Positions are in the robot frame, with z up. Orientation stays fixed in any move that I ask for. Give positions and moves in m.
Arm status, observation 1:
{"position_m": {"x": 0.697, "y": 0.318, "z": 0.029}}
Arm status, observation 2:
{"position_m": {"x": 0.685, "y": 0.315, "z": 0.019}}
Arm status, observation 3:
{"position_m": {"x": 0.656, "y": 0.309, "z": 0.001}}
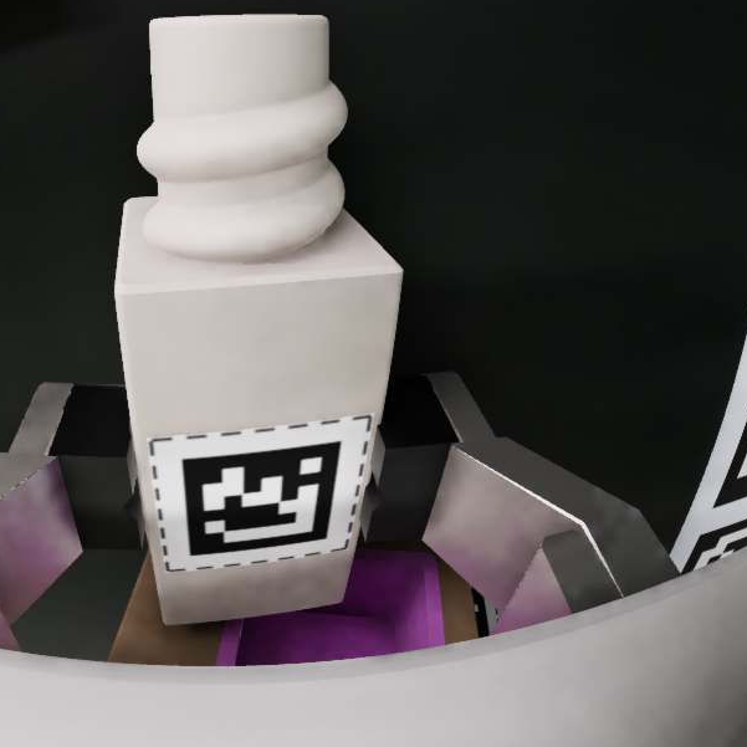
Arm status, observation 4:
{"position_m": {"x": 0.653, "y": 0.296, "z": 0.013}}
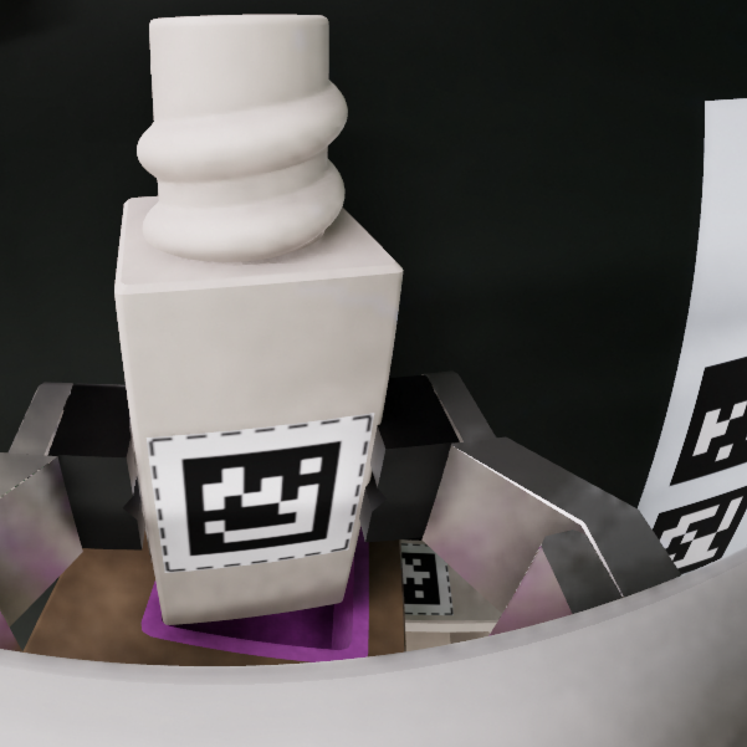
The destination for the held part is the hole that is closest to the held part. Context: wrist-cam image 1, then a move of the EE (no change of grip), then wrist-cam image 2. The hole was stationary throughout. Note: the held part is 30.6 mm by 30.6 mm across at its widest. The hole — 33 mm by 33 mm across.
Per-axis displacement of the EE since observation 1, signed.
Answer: {"x": -0.044, "y": -0.022, "z": -0.016}
